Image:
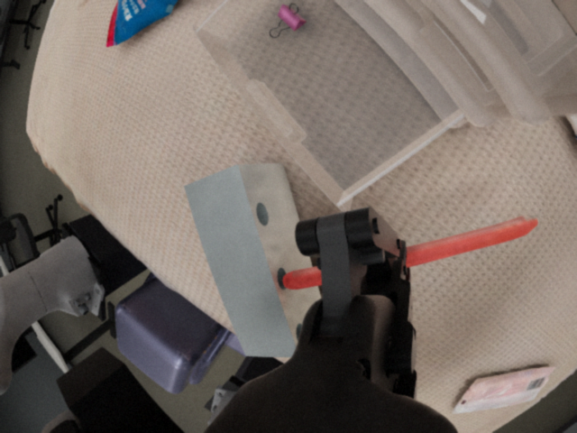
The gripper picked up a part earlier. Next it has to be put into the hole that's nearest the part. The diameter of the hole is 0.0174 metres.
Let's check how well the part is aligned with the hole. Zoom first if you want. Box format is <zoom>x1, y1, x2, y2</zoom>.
<zoom>240, 230, 340, 330</zoom>
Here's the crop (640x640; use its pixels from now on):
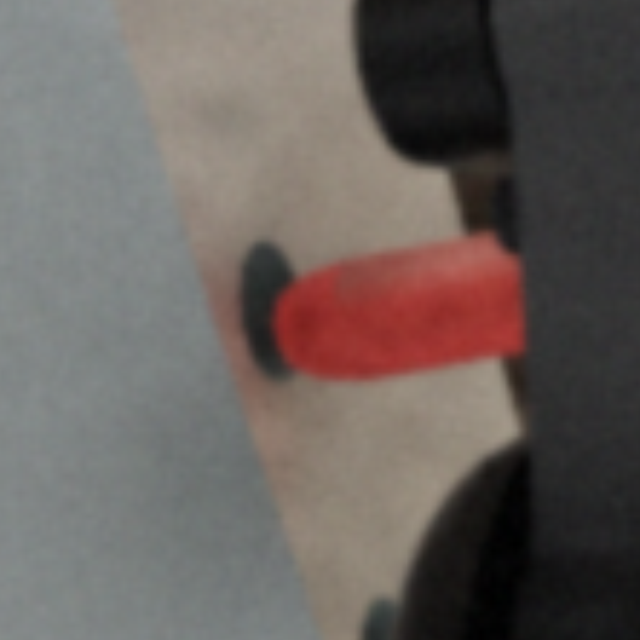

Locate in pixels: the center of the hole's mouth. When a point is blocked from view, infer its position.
(273, 311)

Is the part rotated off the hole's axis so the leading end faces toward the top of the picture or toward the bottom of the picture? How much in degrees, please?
1.0 degrees down

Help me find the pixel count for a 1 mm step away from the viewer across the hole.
3.6

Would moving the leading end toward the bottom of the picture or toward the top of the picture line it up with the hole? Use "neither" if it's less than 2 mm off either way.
Up

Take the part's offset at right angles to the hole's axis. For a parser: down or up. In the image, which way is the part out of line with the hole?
down

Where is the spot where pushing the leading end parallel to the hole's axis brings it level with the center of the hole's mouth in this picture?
(281, 331)

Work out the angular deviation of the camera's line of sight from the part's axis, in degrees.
66.1

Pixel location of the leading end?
(290, 330)

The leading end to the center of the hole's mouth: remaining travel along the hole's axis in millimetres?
1 mm

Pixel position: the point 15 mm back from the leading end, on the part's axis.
(406, 312)
